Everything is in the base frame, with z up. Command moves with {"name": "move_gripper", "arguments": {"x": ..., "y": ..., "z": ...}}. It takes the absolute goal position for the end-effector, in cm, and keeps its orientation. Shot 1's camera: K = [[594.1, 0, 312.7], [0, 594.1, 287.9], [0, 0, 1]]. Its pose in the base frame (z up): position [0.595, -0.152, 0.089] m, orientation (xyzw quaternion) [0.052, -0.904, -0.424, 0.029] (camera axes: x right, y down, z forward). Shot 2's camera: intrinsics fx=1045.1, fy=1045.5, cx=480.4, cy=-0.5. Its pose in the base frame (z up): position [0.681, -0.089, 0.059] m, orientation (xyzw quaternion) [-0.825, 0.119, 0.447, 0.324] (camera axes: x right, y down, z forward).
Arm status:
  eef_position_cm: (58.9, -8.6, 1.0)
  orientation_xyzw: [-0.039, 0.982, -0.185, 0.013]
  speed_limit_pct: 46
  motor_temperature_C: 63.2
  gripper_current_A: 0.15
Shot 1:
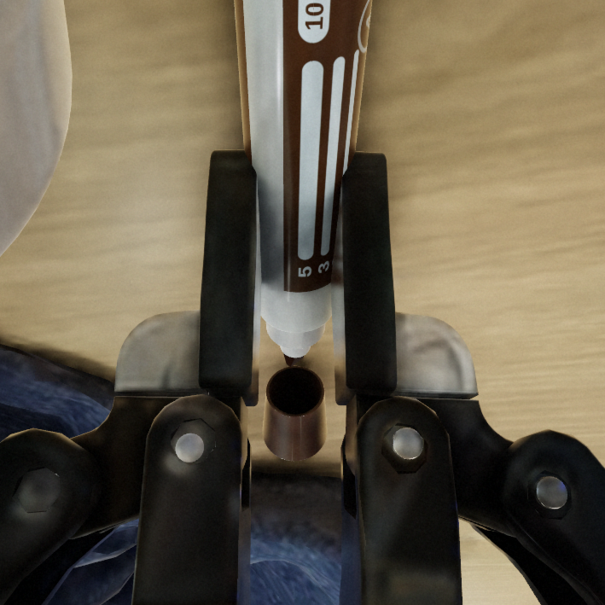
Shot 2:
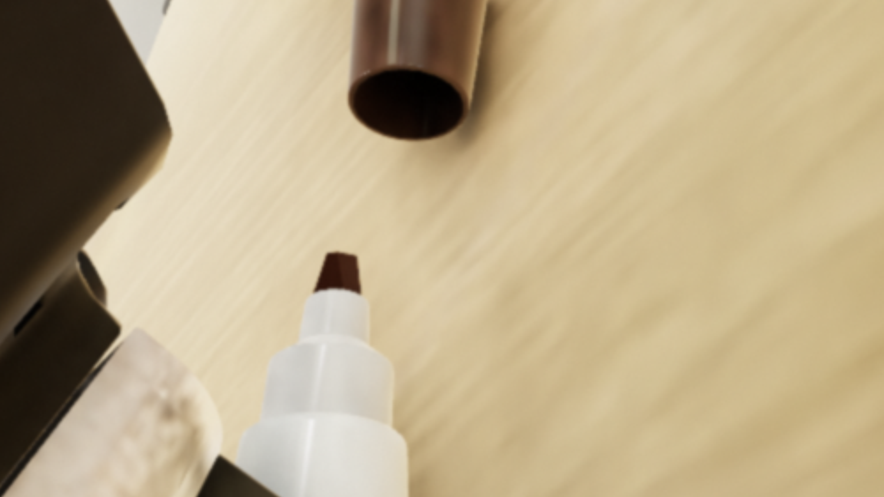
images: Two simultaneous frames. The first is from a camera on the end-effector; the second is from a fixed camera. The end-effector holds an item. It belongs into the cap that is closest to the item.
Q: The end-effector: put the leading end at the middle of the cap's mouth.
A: {"name": "move_gripper", "arguments": {"x": 58.7, "y": -6.4, "z": 0.4}}
